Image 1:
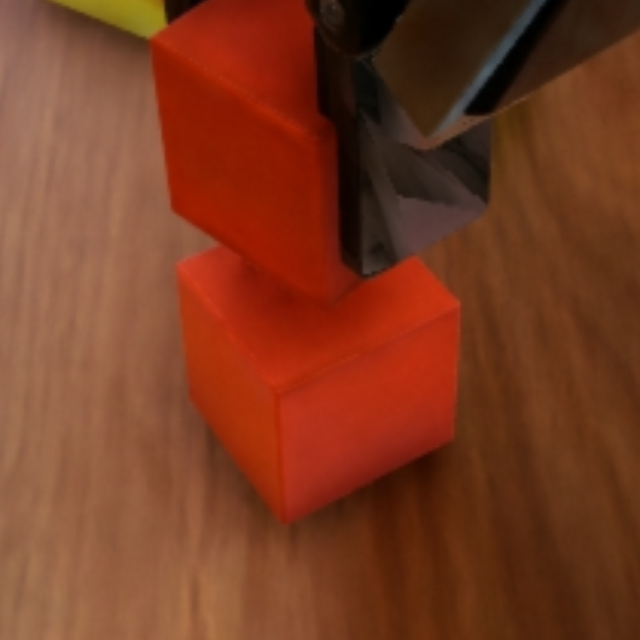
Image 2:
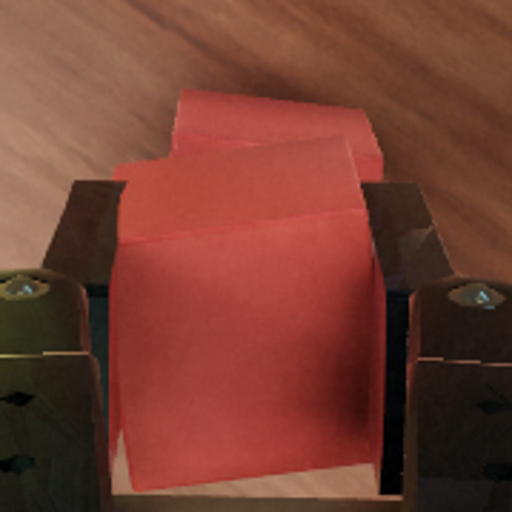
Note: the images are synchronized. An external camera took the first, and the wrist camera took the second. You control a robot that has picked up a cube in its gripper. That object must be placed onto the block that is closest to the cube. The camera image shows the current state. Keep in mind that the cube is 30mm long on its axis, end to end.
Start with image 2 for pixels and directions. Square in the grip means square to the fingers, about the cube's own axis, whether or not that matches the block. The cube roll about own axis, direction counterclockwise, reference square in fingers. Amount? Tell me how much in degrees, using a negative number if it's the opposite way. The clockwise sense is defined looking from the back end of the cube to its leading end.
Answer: 9
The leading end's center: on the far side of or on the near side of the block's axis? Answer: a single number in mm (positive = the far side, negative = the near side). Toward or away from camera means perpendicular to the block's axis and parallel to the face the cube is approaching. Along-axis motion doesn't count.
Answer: -3.3
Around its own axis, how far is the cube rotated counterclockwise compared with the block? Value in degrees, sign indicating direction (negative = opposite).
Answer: 15
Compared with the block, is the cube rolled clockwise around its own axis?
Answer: No
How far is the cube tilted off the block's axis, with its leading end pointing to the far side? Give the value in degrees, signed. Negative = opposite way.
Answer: -1
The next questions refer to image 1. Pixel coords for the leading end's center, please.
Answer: (319, 205)
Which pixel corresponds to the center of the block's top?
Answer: (315, 282)
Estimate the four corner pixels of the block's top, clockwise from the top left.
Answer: (171, 262), (351, 183), (463, 303), (275, 393)
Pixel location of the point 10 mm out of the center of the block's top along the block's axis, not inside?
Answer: (313, 231)
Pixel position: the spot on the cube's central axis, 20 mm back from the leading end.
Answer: (313, 92)
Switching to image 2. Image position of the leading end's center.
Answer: (246, 256)
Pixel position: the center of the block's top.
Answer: (264, 251)
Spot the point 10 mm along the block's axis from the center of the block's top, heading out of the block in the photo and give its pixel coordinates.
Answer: (266, 278)
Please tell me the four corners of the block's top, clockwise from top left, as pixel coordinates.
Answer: (170, 131), (386, 158), (355, 368), (145, 343)
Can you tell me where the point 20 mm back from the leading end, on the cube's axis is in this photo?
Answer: (247, 319)
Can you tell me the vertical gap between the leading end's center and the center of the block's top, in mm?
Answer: 10.9
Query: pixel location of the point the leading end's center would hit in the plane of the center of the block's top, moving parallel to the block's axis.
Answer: (245, 229)
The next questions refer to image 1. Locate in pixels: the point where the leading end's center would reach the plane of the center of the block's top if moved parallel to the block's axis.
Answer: (321, 262)
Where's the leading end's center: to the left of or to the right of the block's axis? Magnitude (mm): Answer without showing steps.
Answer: 1.0 mm right
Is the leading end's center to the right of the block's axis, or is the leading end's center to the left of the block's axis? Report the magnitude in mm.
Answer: 1.0 mm right
